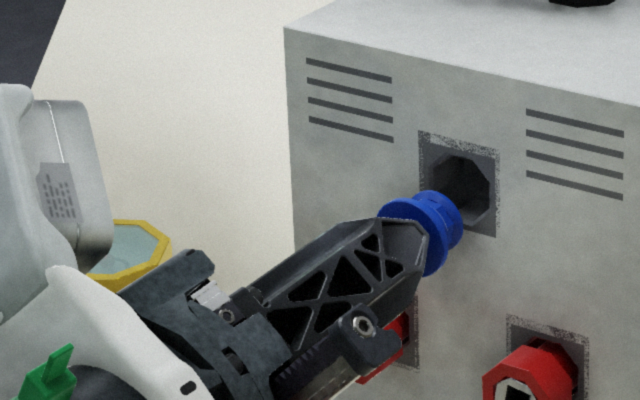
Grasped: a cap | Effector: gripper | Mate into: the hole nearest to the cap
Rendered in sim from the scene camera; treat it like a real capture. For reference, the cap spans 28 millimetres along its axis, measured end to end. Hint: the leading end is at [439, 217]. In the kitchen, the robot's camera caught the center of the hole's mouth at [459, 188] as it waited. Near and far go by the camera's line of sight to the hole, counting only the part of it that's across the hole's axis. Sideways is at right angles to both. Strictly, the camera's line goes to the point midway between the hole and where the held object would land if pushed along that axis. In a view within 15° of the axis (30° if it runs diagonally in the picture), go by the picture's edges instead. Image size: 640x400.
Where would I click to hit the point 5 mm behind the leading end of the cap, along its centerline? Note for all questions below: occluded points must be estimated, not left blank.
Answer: [429, 224]

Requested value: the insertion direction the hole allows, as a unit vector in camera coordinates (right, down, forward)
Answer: [0.60, -0.36, 0.72]

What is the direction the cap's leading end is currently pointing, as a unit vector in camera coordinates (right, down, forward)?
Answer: [0.59, -0.39, 0.71]

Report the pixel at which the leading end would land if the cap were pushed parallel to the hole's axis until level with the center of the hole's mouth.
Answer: [455, 207]

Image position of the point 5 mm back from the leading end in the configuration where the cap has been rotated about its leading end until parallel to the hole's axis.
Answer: [429, 223]

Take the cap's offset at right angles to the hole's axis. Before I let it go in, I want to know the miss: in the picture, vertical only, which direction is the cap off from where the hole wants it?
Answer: Down

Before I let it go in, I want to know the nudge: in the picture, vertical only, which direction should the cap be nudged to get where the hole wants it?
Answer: Up

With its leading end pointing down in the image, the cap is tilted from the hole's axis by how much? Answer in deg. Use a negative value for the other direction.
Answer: -2

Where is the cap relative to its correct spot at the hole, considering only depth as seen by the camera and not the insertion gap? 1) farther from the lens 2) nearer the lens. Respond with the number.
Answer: 1

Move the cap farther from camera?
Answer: No
